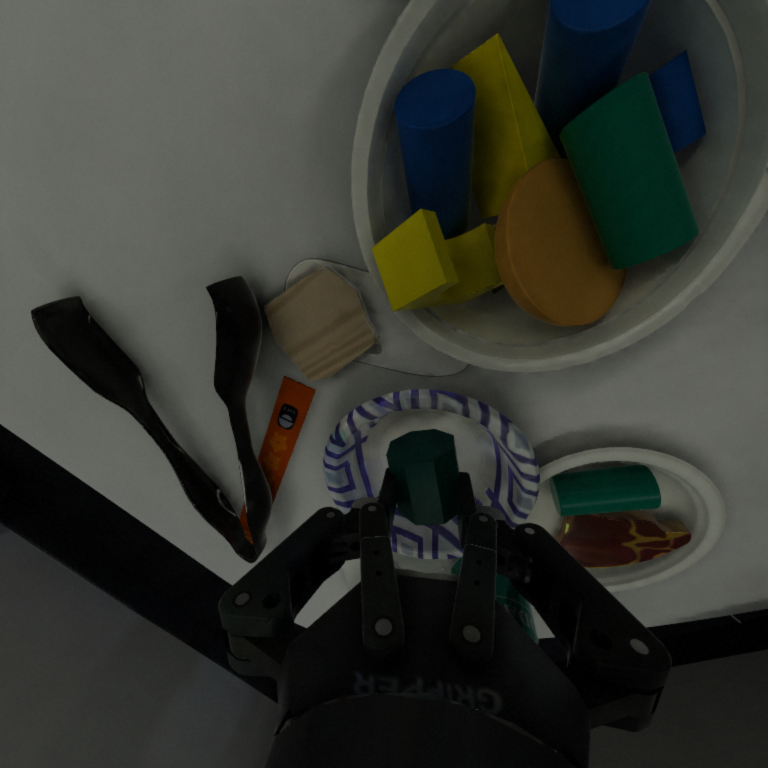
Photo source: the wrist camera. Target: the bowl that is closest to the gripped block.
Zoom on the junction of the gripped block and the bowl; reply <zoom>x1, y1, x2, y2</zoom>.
<zoom>240, 160, 700, 620</zoom>
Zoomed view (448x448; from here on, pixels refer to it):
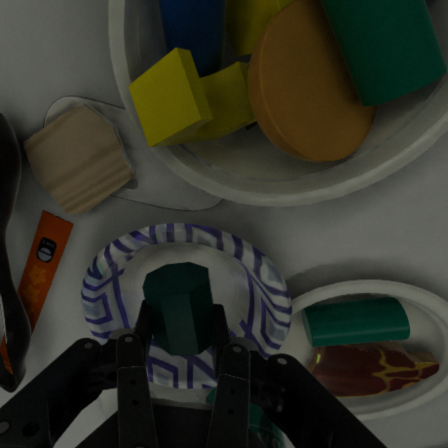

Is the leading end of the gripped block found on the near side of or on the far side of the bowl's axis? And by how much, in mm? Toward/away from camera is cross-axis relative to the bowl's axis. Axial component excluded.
near side, 32 mm

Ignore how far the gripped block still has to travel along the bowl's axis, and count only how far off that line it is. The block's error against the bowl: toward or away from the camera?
Toward

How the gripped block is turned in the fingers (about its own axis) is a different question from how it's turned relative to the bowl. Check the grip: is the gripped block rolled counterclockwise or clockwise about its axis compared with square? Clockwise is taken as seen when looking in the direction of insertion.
counterclockwise

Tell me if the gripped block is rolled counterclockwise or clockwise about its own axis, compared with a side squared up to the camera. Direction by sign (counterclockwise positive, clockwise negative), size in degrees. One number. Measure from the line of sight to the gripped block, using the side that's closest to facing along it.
13.2

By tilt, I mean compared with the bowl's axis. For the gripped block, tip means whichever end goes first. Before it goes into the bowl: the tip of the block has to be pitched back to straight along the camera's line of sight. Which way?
Toward the lens

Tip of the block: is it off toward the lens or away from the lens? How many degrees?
Away from the lens, 8.3°

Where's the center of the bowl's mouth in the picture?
(179, 320)

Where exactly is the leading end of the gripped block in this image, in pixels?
(182, 290)

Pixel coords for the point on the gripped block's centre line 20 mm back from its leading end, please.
(181, 307)

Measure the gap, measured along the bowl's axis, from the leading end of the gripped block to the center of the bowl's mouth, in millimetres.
6 mm

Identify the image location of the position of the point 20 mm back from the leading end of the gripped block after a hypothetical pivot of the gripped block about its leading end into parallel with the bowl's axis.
(181, 311)

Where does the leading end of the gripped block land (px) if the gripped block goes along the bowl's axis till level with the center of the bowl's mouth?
(182, 284)

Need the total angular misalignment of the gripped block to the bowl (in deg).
8.3°
